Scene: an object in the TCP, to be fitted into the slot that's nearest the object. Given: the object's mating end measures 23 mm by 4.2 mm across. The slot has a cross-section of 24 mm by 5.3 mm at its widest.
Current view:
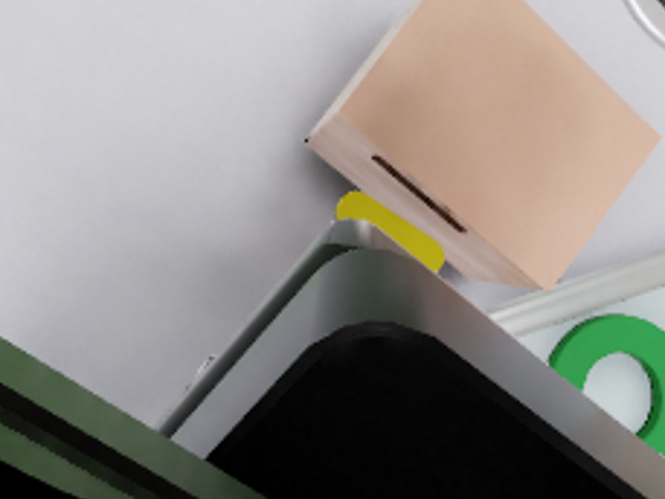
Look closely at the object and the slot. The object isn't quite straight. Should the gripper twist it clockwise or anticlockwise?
clockwise
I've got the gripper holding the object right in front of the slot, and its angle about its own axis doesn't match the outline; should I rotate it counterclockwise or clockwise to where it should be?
Rotate it 7° clockwise.
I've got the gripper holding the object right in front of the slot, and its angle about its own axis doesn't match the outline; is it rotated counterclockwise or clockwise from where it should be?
It's rotated 7° counterclockwise from where it should be.
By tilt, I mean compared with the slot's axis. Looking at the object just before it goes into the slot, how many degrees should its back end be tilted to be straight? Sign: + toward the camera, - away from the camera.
-11°
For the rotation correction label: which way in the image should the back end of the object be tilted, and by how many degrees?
Left, 4°
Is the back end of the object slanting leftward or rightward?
It slants rightward.
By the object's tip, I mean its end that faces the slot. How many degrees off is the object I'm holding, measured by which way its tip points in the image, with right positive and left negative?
-4°
